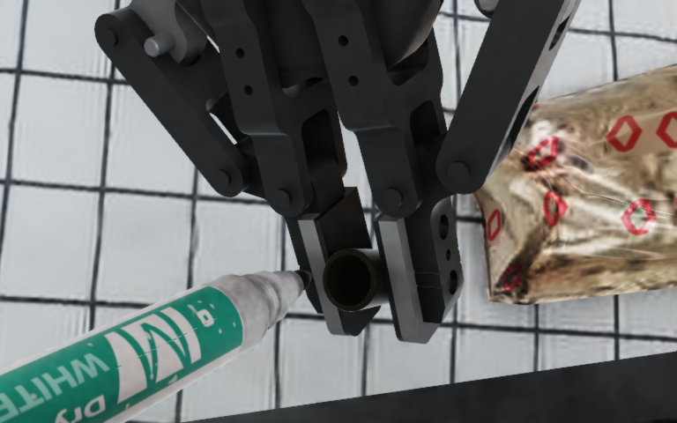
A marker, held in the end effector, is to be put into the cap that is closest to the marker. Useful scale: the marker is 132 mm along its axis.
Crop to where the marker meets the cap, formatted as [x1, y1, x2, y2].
[230, 120, 440, 330]
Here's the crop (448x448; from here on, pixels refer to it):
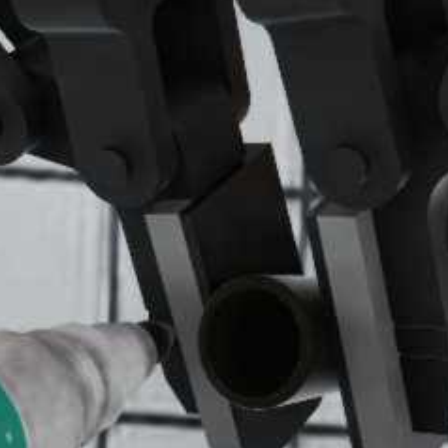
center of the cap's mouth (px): (252, 342)
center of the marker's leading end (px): (170, 331)
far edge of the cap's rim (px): (206, 346)
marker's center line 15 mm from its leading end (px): (92, 370)
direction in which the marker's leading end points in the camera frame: [0.49, -0.19, 0.85]
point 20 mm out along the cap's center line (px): (159, 352)
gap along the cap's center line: 19 mm
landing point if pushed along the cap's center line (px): (259, 324)
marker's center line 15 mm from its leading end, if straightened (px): (89, 339)

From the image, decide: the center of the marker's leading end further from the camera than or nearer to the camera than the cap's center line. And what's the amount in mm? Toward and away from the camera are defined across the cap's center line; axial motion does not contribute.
nearer, 1 mm

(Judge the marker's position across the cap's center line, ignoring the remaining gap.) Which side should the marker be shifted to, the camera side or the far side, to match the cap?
The far side, 1 mm.

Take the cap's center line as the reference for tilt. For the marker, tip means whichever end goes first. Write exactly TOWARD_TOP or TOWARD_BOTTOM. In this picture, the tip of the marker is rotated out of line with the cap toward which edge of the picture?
TOWARD_TOP
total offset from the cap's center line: 2 mm
